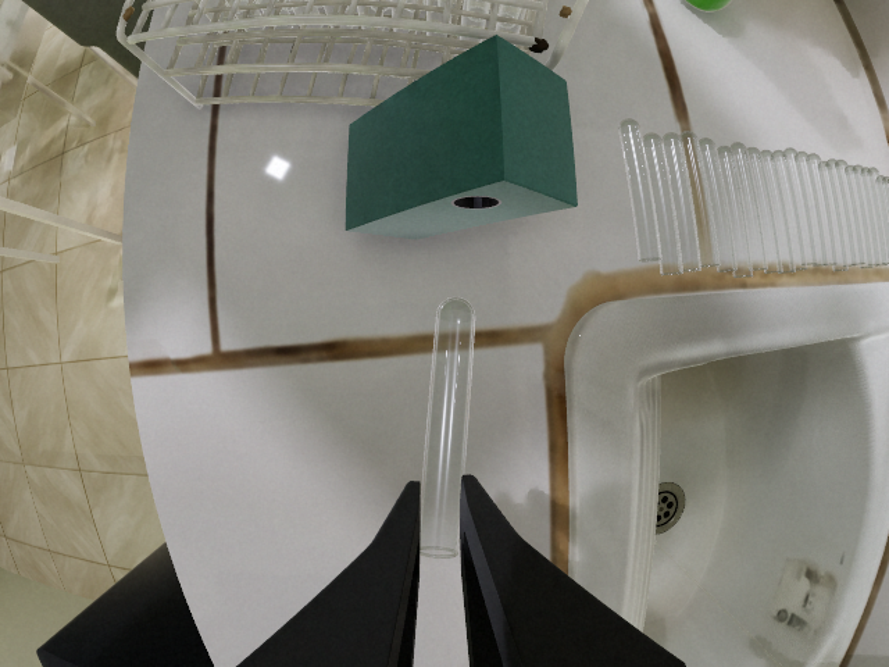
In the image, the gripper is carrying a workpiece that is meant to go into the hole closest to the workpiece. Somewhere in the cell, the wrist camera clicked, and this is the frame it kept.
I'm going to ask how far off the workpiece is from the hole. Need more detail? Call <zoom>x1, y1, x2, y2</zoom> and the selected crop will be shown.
<zoom>250, 130, 590, 470</zoom>
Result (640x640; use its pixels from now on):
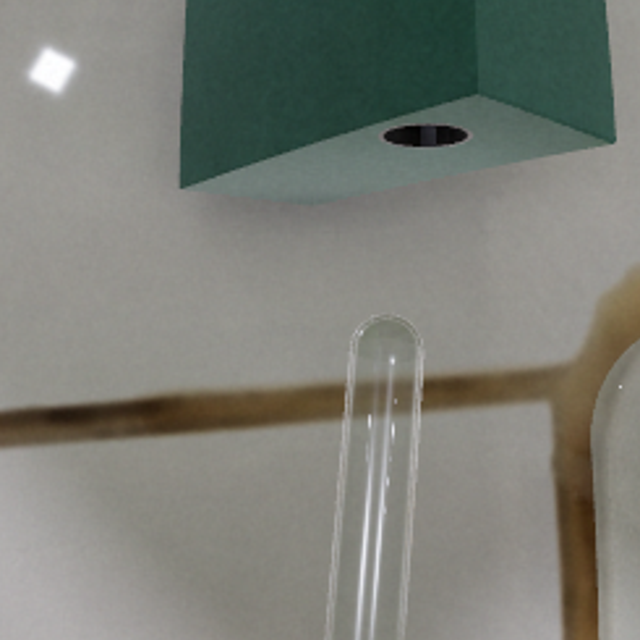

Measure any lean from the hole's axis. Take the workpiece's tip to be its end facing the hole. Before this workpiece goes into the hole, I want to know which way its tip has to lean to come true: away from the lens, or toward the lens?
Toward the lens

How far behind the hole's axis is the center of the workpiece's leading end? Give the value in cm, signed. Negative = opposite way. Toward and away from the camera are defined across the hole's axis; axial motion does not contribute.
-0.19

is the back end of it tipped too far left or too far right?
left
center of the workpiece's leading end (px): [389, 316]
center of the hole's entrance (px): [425, 136]
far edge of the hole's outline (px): [424, 147]
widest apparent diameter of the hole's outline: 85 px
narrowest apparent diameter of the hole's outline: 22 px
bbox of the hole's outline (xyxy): [383, 124, 468, 146]
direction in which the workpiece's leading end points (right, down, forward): [0.08, -0.96, 0.28]
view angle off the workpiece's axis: 69.3°
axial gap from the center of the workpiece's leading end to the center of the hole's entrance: 2.91 cm
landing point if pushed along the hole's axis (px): [387, 133]
